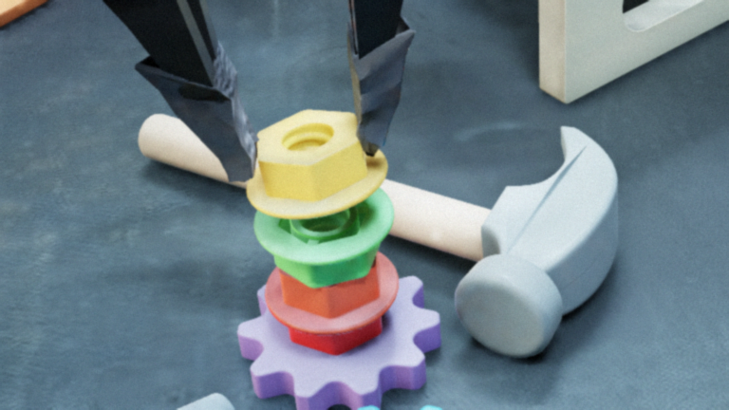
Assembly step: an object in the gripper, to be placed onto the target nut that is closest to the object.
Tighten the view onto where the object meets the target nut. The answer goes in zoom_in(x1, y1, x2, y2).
zoom_in(220, 100, 450, 330)
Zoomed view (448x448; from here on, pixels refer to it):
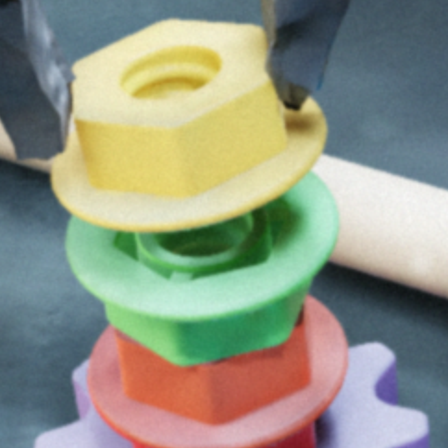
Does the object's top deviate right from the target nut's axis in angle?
No
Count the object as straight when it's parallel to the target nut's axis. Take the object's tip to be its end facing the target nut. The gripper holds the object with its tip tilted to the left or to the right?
The tip is tilted to the right.
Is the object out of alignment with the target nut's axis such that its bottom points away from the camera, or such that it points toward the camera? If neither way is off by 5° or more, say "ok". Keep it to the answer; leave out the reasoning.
Toward
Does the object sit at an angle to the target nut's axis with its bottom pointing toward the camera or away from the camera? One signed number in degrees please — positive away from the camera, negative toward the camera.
-7
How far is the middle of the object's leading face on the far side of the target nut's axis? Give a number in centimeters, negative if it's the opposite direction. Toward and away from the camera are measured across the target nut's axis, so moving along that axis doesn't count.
-0.03
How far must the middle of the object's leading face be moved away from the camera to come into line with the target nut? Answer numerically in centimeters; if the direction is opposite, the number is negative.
+0.03
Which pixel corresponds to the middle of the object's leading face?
x=190, y=157
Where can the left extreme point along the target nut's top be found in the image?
x=63, y=241
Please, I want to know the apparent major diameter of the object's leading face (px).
280 px
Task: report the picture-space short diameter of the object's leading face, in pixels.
140 px
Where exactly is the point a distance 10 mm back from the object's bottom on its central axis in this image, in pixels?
x=173, y=88
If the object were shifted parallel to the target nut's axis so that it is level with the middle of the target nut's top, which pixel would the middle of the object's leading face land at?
x=199, y=224
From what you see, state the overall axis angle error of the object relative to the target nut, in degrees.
8°
